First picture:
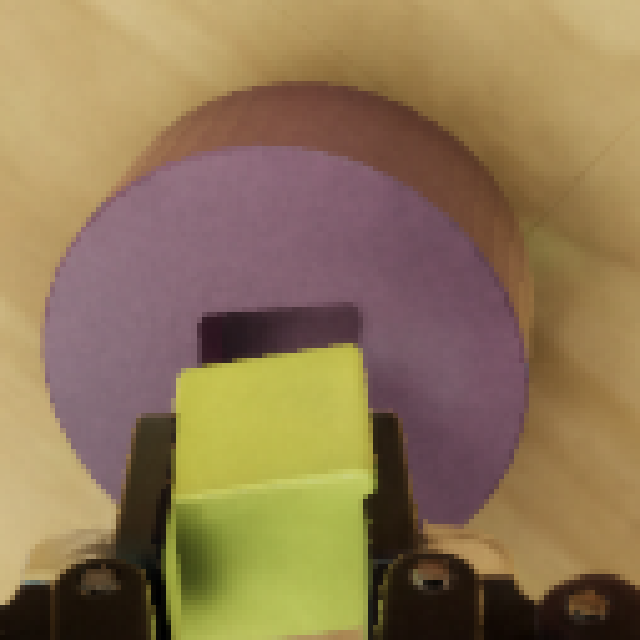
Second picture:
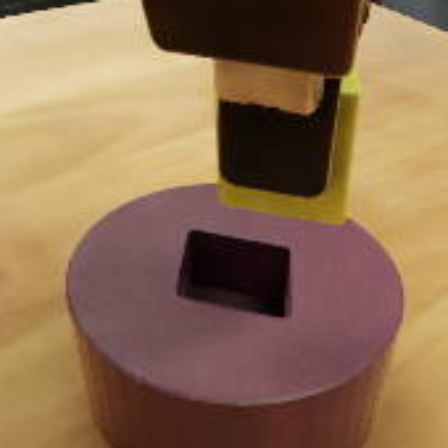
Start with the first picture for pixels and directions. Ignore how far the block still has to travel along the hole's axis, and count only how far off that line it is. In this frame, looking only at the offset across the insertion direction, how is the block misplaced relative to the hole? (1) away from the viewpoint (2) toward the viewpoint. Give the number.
2
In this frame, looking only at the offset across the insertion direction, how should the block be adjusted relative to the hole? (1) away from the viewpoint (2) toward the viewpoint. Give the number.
1
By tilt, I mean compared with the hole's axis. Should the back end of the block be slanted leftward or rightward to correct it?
It should be slanted leftward.
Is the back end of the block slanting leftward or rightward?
It slants rightward.
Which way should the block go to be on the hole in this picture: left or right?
left
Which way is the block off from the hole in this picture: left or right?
right
